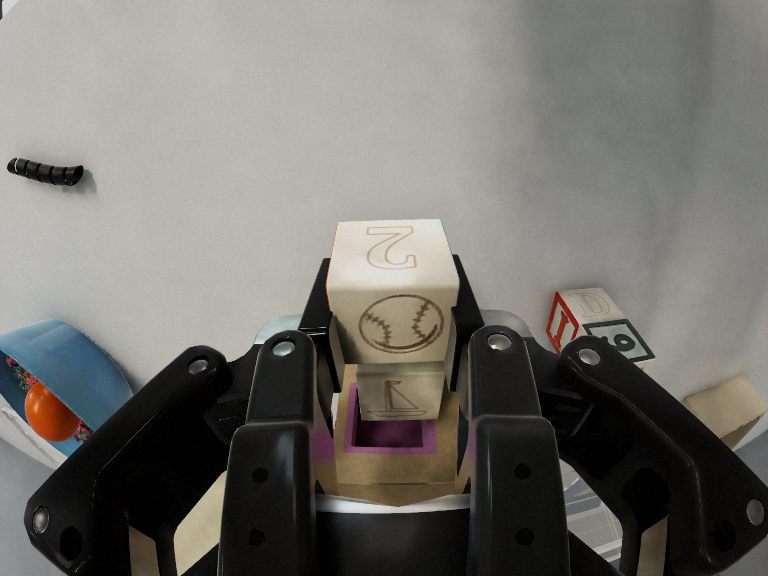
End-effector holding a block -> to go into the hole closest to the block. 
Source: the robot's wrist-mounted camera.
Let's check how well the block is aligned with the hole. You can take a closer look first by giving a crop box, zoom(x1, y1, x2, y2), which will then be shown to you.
zoom(140, 160, 520, 540)
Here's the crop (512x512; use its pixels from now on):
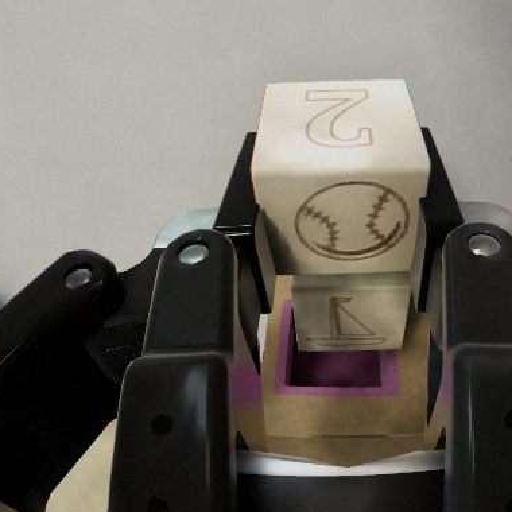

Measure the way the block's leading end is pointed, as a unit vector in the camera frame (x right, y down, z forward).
[0.03, 0.76, 0.65]

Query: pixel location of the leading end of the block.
x=340, y=224

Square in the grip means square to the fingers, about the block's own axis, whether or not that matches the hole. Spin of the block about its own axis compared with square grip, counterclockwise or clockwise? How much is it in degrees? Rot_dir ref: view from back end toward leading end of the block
counterclockwise, 1°

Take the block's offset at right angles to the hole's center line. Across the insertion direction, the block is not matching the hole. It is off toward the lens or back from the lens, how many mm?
Toward the lens, 2.4 mm.

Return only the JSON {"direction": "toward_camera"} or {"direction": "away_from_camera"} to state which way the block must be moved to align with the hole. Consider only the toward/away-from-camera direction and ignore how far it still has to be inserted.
{"direction": "away_from_camera"}

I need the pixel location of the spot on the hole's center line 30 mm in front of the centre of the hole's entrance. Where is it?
x=339, y=282

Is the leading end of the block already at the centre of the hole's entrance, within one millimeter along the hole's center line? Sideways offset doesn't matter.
no

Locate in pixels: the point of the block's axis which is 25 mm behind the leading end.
x=338, y=136

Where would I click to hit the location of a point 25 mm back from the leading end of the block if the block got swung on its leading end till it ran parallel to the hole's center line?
x=343, y=129

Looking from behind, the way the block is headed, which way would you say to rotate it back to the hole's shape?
Clockwise.

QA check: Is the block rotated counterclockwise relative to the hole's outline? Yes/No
Yes

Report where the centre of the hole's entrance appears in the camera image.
x=337, y=345

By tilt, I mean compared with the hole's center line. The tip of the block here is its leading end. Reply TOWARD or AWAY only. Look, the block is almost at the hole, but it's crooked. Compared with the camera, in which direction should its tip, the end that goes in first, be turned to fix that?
TOWARD

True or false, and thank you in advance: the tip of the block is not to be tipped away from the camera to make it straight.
True

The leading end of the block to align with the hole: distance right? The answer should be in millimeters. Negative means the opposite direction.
0.5

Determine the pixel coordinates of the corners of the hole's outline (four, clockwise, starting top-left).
x=291, y=307, x=382, y=308, x=389, y=386, x=284, y=385

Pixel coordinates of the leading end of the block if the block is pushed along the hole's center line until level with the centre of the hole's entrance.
x=335, y=351

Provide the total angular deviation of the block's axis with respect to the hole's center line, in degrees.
7°
